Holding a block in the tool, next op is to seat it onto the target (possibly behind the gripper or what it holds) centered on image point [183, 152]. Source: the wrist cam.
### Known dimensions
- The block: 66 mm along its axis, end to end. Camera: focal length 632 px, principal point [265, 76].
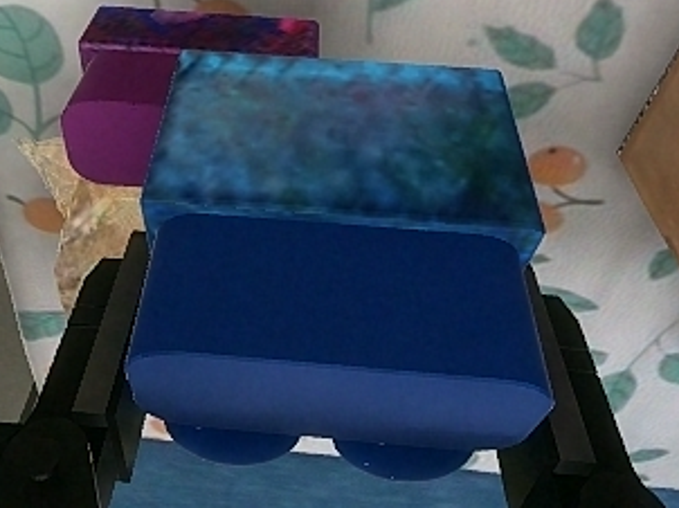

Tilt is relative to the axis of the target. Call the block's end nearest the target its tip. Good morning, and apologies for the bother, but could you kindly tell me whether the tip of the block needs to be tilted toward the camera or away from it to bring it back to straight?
Away
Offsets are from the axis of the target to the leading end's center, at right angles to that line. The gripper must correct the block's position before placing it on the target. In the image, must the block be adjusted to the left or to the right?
To the left
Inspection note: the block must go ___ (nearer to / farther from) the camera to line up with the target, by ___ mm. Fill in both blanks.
Farther from, 8 mm
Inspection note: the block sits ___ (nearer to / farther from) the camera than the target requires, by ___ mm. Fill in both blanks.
Nearer to, 8 mm
